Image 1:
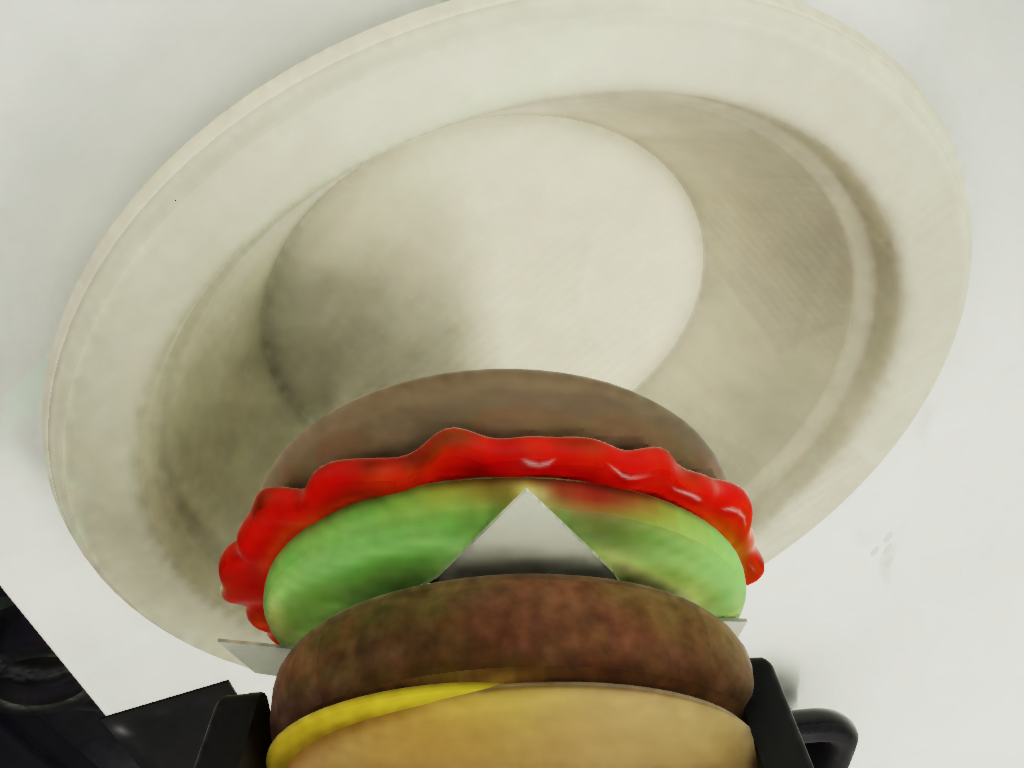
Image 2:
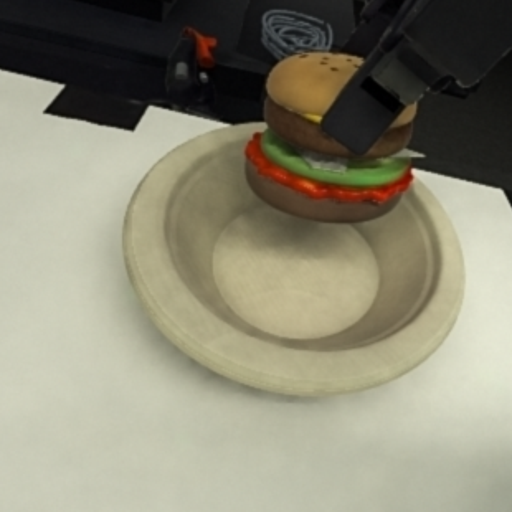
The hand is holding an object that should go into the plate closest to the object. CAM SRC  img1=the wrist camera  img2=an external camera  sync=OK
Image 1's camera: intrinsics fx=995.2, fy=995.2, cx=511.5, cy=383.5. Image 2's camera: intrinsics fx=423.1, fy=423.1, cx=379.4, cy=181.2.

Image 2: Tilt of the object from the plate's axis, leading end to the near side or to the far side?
near side

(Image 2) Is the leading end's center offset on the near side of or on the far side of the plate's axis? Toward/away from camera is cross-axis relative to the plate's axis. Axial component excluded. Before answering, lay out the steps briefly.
Image 2: leading end at (324, 187), plate at (316, 220)
Image 1: leading end at (493, 493), plate at (555, 434)
Let g be the gap along the axis, d the offset away from image 2's camera, and s the offset to the right in image 2
s ≈ -1.6 mm
In image 2 it looks 16.4 mm out along the axis: 0.73 g + 0.68 d = 16.4
In image 1 it looks 5.3 mm out along the axis: 0.78 g - 0.24 d - 0.58 s = 5.3
Solving: g = 9.8 mm, d = 13.6 mm
=> far side

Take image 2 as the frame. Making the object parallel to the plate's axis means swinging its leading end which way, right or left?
left
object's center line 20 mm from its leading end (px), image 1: (496, 607)
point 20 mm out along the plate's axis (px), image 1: (591, 524)
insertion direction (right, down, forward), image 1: [-0.26, -0.69, 0.68]
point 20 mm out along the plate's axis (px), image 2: (327, 189)
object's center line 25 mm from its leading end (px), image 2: (332, 140)
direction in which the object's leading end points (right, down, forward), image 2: [-0.19, 0.89, 0.41]
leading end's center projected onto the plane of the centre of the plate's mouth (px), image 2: (319, 202)
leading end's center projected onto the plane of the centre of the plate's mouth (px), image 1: (479, 450)
